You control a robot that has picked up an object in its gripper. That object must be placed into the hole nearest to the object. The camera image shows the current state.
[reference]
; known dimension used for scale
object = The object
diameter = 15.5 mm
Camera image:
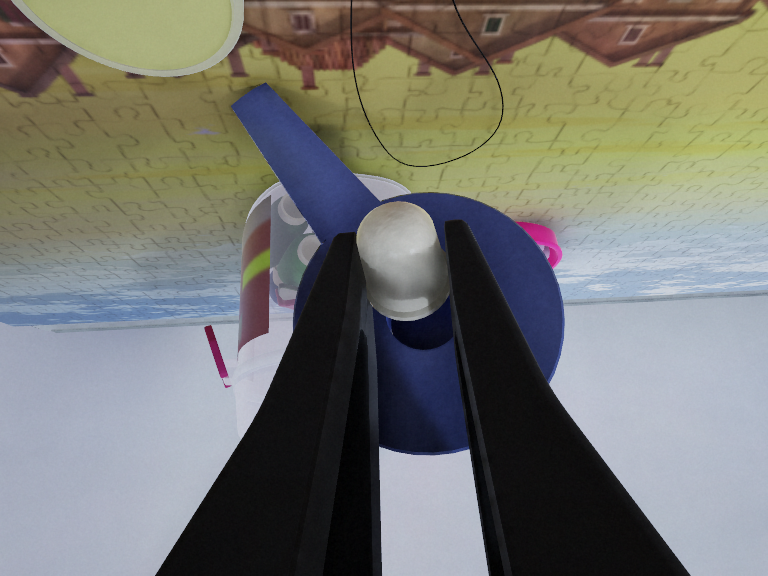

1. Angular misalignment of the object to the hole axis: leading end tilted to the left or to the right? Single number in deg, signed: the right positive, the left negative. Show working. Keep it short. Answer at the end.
Leading end at [407, 279]
10 mm back along its center line: [399, 251]
If it were straight, that would be at [402, 258]
The difference has a component of 1.4 px to the left
At about 6.47 px/mm, that's 1.4 / 6.47 = 0.2 mm
Its back end leans asin(0.2 / 10) = 1° that way, so its leading end points to the right
So: 1
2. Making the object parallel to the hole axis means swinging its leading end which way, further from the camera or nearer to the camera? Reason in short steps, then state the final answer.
Leading end at [407, 279]
10 mm back along its center line: [399, 251]
If it were straight, that would be at [402, 258]
The difference has a component of 7.2 px further from the camera
At about 5.99 px/mm, that's 7.2 / 5.99 = 1.2 mm
Its back end leans asin(1.2 / 10) = 7° that way, so its leading end points nearer to the camera
So: Further
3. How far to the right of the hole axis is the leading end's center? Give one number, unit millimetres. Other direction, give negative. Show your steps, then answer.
Leading end at [407, 279], hole at [423, 311]
Gap along the axis ≈ 23.4 mm
Pushed straight in, it lands at [416, 313]
Its miss has a component of 7.3 px to the left
Scale that way ≈ 4.56 px/mm
Offset = 7.3 / 4.56 = 1.6 mm
So: -1.6
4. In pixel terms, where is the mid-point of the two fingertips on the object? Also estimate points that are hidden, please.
[403, 244]
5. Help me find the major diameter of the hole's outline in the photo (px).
77 px
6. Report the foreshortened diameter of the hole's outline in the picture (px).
74 px
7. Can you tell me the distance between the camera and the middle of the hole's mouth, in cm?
10.6 cm
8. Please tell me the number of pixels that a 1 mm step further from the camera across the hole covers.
4.4
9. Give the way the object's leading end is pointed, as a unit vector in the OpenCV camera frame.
[0.17, 0.41, 0.90]
